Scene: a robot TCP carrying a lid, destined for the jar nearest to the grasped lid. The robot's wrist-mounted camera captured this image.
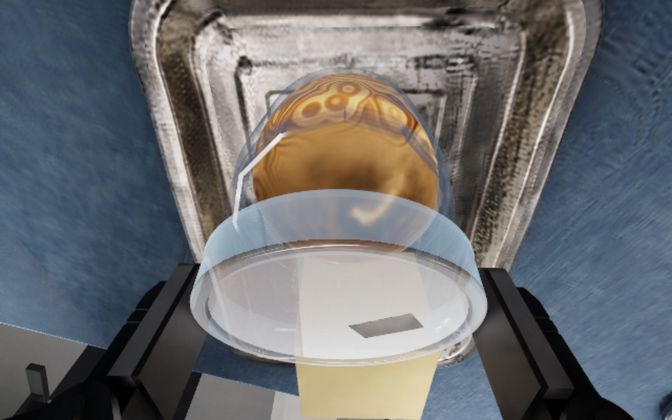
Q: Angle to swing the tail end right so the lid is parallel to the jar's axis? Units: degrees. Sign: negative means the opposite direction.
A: -1
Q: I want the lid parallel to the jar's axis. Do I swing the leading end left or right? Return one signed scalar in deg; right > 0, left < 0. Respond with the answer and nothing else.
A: 1
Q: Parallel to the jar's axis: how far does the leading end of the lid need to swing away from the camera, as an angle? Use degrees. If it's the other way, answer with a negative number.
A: 15
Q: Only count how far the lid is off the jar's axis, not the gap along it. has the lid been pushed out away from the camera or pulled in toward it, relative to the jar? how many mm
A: pushed out away from the camera, 9 mm
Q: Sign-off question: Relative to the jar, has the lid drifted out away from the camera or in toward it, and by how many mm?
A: Out away from the camera, 9 mm
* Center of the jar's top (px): [340, 225]
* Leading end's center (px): [338, 280]
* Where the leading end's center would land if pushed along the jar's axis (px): [339, 245]
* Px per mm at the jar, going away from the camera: 2.3
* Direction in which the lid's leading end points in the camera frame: [0.01, -0.75, 0.66]
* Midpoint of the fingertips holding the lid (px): [339, 275]
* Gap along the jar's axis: 1.7 cm
